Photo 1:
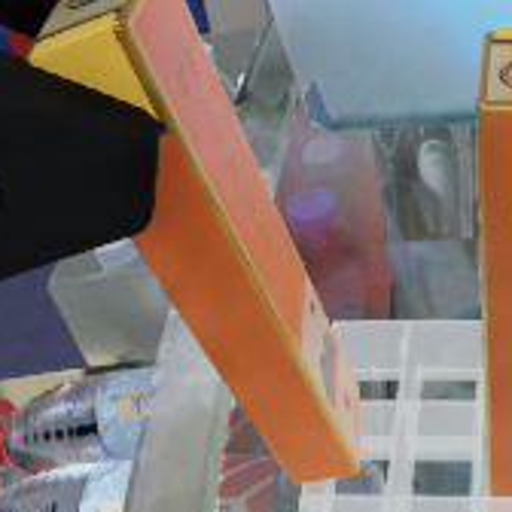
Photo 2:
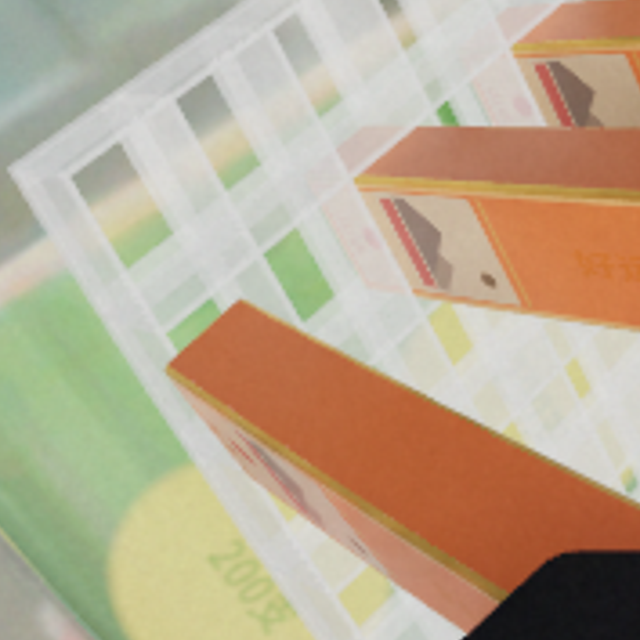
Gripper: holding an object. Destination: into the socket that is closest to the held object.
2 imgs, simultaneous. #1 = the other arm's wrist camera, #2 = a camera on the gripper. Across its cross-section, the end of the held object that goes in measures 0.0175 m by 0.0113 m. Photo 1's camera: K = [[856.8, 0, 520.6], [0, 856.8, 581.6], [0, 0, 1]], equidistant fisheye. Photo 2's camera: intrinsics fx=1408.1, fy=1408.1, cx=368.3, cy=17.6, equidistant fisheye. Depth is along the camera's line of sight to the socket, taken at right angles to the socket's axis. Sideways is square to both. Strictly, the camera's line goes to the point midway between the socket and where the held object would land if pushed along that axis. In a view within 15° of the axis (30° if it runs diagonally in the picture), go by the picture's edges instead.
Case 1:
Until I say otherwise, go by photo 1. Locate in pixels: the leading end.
(328,435)

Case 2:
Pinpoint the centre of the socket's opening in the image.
(351,447)

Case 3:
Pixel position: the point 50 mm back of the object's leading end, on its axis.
(204,213)

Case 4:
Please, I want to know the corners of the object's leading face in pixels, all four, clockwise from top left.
(297,398), (360,386), (362,475), (294,487)

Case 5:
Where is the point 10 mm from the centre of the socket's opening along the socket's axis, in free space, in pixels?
(342,409)

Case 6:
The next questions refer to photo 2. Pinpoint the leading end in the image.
(244,388)

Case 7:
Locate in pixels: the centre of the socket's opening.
(254,365)

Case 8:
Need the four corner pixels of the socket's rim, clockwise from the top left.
(166,334), (257,259), (336,392), (252,468)

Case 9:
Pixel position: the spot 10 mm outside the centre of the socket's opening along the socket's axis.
(307,380)

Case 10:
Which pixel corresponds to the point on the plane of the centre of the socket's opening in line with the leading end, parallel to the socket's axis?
(229,383)

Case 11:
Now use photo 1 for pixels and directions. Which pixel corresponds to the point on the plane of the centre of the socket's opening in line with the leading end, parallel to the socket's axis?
(331,446)

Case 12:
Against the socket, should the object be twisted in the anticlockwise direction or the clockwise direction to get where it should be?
clockwise

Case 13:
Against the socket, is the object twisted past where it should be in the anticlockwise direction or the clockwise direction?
anticlockwise

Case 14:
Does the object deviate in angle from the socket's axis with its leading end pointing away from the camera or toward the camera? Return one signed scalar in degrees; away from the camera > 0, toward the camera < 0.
2

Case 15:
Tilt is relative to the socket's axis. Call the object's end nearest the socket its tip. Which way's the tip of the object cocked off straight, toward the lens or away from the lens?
Away

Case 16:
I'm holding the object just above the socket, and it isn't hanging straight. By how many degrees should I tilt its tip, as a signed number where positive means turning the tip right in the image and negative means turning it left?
-8°

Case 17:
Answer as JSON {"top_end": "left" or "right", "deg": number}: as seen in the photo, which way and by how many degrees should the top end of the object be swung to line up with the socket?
{"top_end": "right", "deg": 8}

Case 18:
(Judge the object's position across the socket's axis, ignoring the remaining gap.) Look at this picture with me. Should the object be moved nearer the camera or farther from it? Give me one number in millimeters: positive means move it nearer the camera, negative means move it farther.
+1.4 mm

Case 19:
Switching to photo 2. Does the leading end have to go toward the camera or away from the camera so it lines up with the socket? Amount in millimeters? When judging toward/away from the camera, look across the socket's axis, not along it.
away, 2.3 mm

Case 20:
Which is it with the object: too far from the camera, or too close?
Too close to the camera, 2.3 mm.
